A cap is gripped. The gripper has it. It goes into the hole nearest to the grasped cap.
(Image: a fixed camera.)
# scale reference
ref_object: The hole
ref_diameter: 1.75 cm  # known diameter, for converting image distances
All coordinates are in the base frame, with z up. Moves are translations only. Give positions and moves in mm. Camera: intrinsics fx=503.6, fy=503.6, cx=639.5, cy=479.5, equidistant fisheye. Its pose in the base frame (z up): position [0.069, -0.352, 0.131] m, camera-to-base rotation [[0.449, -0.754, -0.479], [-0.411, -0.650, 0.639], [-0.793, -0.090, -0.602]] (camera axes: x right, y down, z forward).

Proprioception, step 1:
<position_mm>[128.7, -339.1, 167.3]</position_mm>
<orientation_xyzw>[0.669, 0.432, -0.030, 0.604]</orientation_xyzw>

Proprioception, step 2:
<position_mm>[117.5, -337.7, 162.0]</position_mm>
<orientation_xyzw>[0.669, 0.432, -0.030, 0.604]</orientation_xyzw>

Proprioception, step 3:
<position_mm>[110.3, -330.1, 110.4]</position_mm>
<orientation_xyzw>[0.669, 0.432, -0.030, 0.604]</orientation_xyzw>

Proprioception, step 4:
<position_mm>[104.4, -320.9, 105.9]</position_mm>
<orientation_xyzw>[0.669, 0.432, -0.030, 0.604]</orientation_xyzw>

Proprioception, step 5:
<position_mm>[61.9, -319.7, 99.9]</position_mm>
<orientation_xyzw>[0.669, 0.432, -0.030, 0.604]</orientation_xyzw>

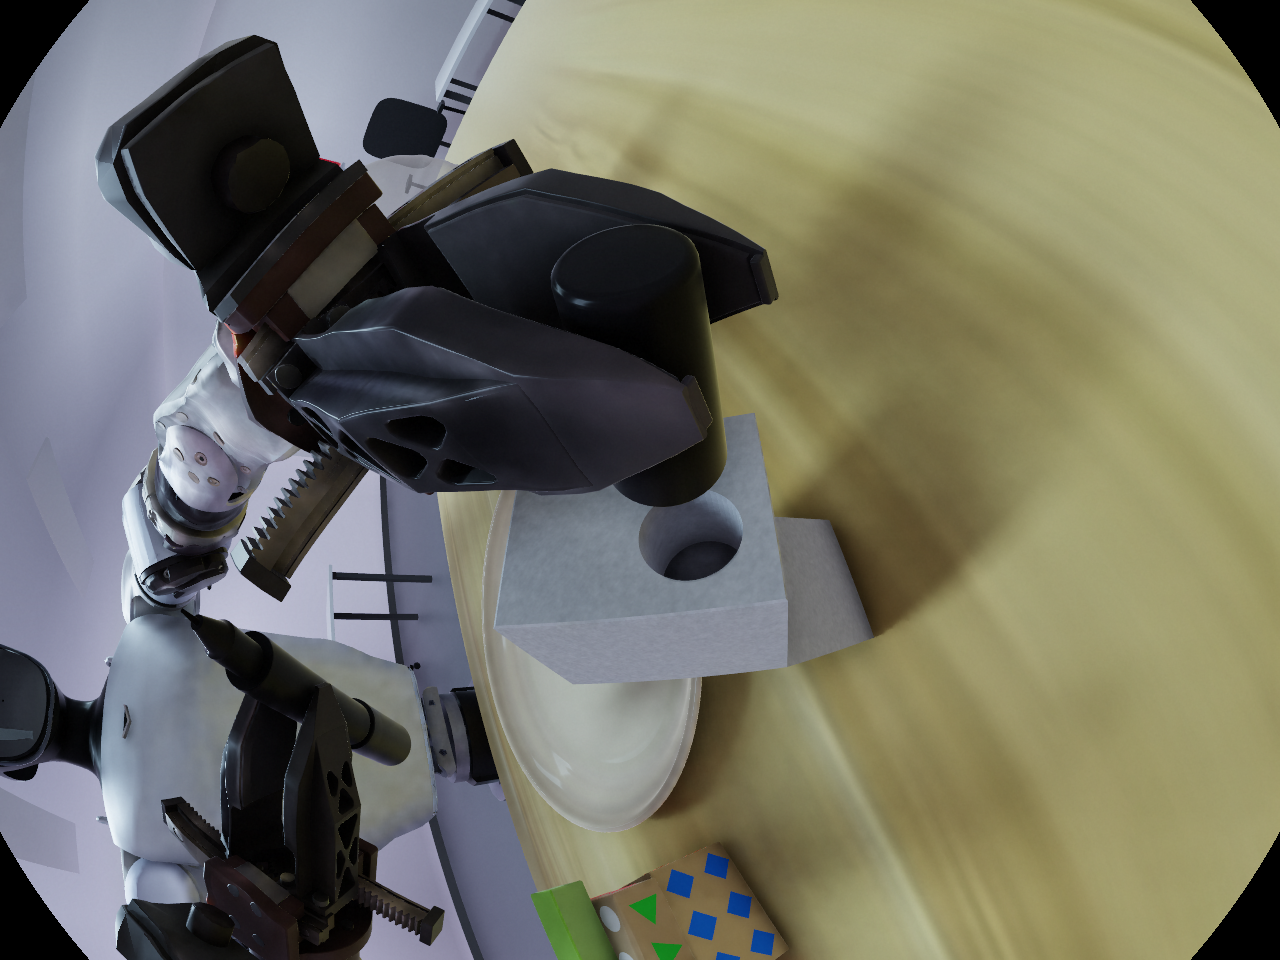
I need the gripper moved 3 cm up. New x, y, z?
[61.9, -319.7, 129.9]
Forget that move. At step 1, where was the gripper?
[128.7, -339.1, 167.3]
